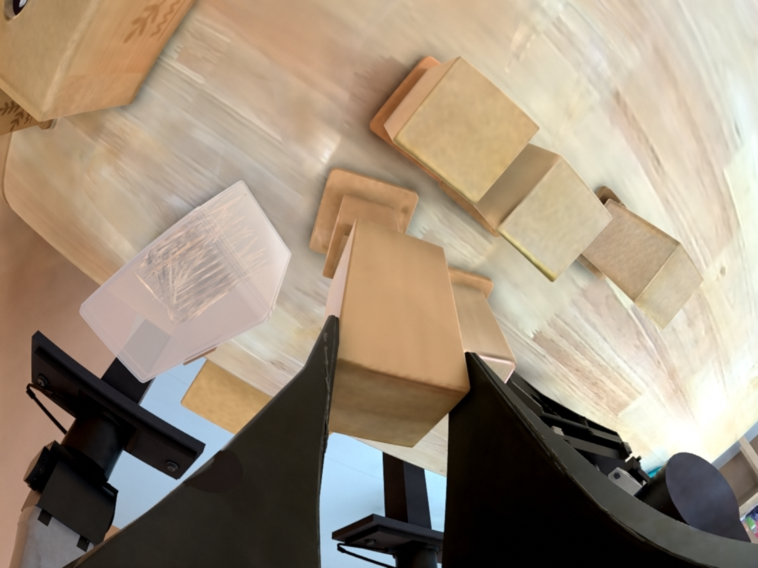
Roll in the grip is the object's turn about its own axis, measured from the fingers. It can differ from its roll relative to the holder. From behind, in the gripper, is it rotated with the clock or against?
with
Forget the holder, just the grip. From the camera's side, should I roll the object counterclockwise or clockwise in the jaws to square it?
counterclockwise
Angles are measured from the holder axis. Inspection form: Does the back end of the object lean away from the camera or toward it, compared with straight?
The back end leans 9° away from the camera.
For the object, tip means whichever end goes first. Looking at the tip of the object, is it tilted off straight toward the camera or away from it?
Toward
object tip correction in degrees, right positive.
-3
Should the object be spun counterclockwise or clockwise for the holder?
Counterclockwise
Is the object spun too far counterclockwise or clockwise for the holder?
Clockwise
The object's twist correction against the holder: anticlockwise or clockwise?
The twist correction is anticlockwise.
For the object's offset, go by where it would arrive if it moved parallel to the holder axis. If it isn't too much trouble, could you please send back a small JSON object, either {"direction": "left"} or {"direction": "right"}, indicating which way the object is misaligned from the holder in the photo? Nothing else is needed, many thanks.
{"direction": "right"}
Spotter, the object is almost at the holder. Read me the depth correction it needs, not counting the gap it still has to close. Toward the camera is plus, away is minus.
+2.5 mm
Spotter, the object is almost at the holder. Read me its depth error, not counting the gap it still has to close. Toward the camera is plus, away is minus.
-2.5 mm
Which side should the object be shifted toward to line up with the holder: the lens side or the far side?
the lens side
